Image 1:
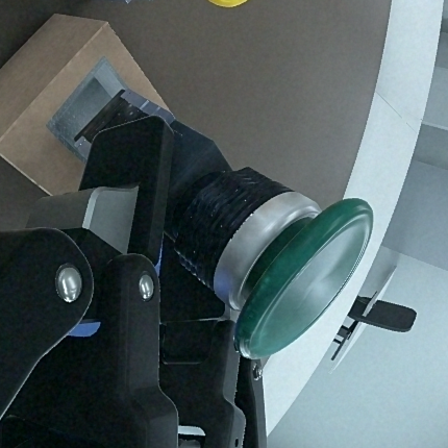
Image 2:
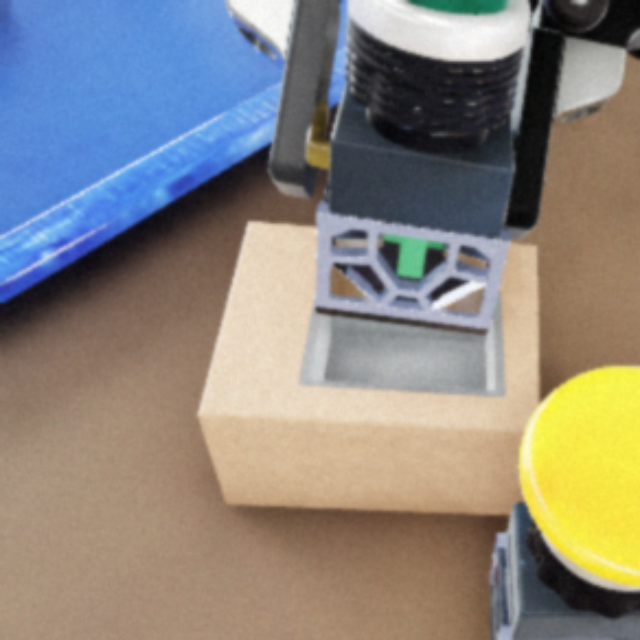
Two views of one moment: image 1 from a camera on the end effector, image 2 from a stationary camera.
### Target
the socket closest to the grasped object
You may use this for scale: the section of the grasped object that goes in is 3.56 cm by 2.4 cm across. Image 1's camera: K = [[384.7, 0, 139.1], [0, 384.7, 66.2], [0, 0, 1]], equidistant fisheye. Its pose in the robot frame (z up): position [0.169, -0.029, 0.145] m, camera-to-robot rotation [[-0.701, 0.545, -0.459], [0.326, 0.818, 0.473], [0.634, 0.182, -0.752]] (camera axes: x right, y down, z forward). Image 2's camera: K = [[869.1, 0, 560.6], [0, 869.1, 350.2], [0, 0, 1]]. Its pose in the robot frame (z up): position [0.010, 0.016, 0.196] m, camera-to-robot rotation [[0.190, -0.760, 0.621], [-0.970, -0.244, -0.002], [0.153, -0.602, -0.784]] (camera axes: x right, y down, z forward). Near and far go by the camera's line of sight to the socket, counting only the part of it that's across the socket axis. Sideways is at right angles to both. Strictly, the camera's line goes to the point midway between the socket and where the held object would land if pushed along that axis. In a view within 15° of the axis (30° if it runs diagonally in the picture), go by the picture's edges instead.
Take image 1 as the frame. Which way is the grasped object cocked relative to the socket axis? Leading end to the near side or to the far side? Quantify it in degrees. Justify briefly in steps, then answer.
If it were straight, the grasped object would be seen about 44° from end-on
It's seen about 38° from end-on
Its back end leans 44 - 38 = 6° to the near side, so its leading end points to the far side
Answer: Far side, 6°
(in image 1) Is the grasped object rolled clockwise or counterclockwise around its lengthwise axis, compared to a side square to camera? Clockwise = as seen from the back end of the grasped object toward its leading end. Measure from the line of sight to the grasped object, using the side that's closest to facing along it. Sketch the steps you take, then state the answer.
Across its leading end, its midline runs from (102, 169) to (149, 122)
Square to the camera, that would run from (104, 170) to (147, 120)
So it's rolled about 6° clockwise
Answer: Clockwise
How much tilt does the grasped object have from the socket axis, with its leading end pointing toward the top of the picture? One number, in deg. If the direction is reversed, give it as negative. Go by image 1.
7
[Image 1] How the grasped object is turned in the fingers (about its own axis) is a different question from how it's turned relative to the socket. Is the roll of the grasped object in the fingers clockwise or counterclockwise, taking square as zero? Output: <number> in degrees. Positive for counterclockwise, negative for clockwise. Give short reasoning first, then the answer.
Across its leading end, its midline runs from (102, 169) to (149, 122)
Square in the fingers, that would run from (102, 169) to (149, 122)
So it's rolled about 0°
Answer: 0
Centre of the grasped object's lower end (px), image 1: (126, 145)
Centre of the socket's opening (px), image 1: (108, 128)
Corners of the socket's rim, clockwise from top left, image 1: (104, 63), (156, 130), (113, 184), (49, 124)
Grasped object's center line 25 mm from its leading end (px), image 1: (168, 180)
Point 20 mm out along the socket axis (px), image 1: (145, 147)
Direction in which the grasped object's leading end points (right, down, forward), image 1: [-0.50, -0.23, 0.83]
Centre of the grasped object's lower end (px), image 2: (407, 291)
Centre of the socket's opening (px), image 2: (408, 335)
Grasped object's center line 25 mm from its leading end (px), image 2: (420, 194)
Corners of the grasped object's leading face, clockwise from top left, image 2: (330, 247), (488, 270), (487, 337), (314, 315)
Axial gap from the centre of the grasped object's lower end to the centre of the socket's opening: 12.0 mm
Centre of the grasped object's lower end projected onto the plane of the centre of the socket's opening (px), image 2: (406, 326)
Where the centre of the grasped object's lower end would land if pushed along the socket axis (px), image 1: (105, 134)
